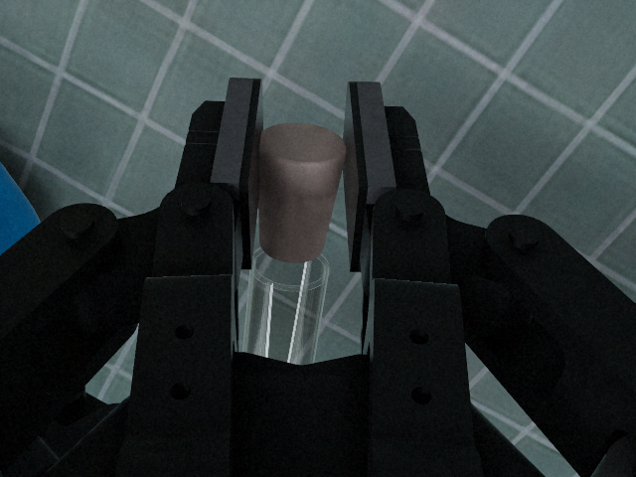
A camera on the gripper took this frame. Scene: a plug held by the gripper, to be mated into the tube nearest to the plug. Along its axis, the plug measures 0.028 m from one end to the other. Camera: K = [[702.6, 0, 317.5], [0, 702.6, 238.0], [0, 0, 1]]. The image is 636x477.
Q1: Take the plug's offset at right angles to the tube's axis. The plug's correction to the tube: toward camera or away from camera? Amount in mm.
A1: Toward camera, 1.7 mm.
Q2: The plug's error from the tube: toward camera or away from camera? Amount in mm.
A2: Away from camera, 1.7 mm.
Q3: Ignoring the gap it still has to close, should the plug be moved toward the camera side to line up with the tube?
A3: Yes
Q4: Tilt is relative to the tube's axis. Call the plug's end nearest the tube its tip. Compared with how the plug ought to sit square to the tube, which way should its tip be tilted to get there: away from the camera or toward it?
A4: Toward it
